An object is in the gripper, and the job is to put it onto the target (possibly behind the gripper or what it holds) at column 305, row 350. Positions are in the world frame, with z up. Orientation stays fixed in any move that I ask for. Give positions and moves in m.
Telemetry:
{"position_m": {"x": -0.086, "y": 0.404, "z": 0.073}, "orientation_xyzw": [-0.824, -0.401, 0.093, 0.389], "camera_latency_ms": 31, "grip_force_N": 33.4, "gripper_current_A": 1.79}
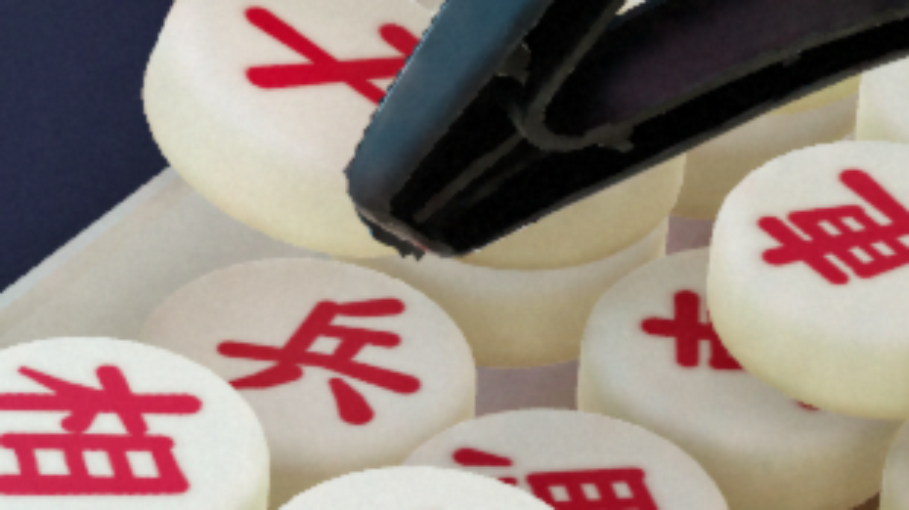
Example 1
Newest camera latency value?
31 ms
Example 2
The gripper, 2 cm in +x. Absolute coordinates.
{"x": -0.066, "y": 0.404, "z": 0.073}
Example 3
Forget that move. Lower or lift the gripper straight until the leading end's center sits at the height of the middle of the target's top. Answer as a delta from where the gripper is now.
{"x": 0.000, "y": 0.000, "z": -0.017}
